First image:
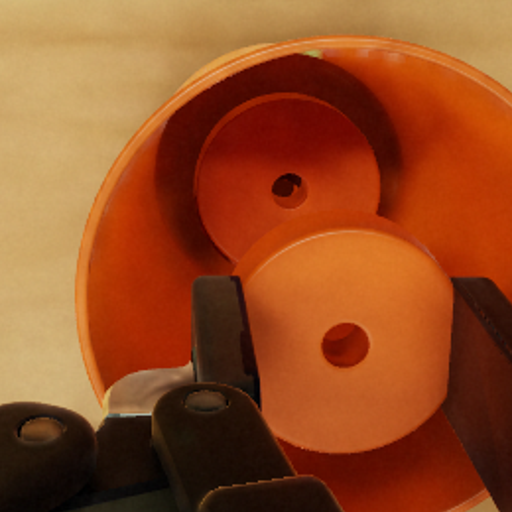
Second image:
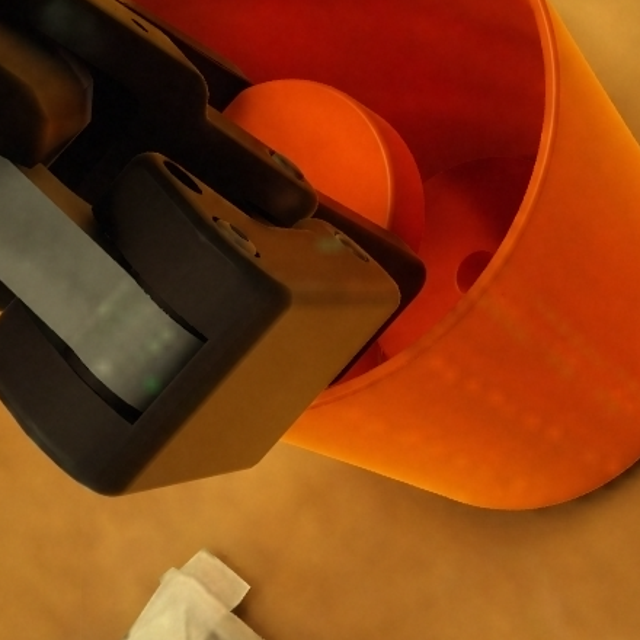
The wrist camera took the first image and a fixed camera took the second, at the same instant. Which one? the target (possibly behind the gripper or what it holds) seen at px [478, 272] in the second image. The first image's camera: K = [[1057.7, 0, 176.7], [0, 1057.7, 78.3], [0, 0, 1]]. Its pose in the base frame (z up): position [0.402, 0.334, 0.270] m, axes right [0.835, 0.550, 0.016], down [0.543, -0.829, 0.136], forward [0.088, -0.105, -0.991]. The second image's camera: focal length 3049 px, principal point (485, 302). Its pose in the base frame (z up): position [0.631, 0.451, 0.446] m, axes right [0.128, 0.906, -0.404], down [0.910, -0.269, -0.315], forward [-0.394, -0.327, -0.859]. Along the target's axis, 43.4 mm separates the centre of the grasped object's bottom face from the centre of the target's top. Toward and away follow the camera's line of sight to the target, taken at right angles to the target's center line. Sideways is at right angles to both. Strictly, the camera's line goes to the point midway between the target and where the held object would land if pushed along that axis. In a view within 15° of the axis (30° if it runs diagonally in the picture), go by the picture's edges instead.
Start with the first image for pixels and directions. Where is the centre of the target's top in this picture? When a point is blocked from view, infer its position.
(289, 190)
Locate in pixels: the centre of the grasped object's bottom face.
(334, 317)
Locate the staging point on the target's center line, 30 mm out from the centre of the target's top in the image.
(310, 232)
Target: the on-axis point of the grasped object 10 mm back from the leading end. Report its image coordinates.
(346, 344)
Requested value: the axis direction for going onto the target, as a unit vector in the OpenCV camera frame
[-0.02, -0.14, 0.99]
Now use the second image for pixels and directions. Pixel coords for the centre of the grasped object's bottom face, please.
(304, 232)
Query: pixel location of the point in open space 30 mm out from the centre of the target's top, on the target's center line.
(390, 202)
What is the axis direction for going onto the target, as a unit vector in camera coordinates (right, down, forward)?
[0.40, 0.31, 0.86]
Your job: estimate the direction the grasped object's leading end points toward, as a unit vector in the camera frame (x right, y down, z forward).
[0.43, 0.26, 0.86]
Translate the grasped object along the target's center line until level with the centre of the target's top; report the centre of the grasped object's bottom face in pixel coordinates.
(440, 331)
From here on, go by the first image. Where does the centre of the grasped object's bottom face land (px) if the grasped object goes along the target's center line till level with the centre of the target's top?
(299, 239)
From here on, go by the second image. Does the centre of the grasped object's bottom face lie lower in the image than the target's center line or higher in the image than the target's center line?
Lower
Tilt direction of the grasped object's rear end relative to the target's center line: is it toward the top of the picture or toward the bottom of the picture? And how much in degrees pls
4° down
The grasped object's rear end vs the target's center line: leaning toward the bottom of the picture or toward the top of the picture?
Down
